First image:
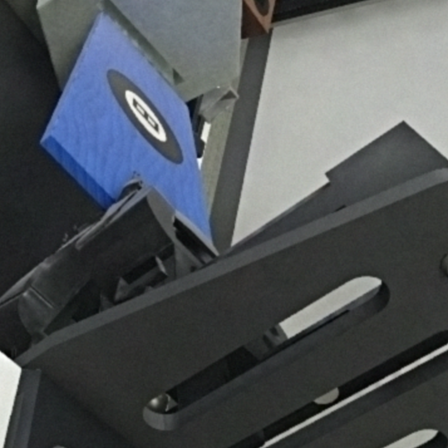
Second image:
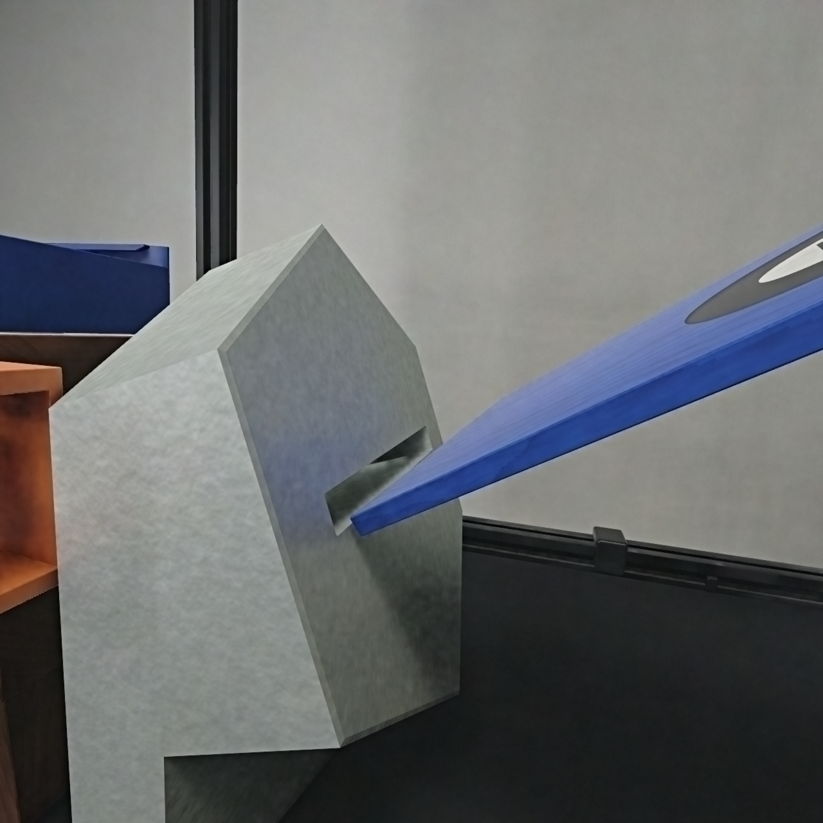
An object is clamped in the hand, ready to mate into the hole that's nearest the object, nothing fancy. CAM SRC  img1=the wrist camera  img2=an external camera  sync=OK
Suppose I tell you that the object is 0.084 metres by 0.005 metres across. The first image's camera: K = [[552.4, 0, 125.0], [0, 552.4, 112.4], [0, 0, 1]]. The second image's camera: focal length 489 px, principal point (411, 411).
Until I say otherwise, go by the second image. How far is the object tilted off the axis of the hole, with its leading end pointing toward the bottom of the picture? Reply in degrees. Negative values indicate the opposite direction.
10
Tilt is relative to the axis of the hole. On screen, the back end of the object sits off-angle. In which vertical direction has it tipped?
Up
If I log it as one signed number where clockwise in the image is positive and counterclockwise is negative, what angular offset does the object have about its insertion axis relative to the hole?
-5°
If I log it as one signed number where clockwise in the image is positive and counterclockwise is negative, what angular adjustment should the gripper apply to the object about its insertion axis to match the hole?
5°
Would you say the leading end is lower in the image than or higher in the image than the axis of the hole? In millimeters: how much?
0.2 mm higher
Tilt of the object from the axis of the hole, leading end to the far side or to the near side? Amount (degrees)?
25° to the far side
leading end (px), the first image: (144, 62)
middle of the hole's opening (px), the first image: (143, 45)
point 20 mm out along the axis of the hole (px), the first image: (143, 66)
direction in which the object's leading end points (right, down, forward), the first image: [0.04, -0.36, 0.93]
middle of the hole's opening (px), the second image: (394, 465)
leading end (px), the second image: (447, 451)
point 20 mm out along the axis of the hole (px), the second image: (458, 450)
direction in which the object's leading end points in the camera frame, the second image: [-0.66, 0.40, 0.64]
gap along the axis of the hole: 16.6 mm
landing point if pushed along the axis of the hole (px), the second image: (394, 464)
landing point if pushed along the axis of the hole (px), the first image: (143, 45)
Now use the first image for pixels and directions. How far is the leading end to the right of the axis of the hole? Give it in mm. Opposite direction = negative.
0.3
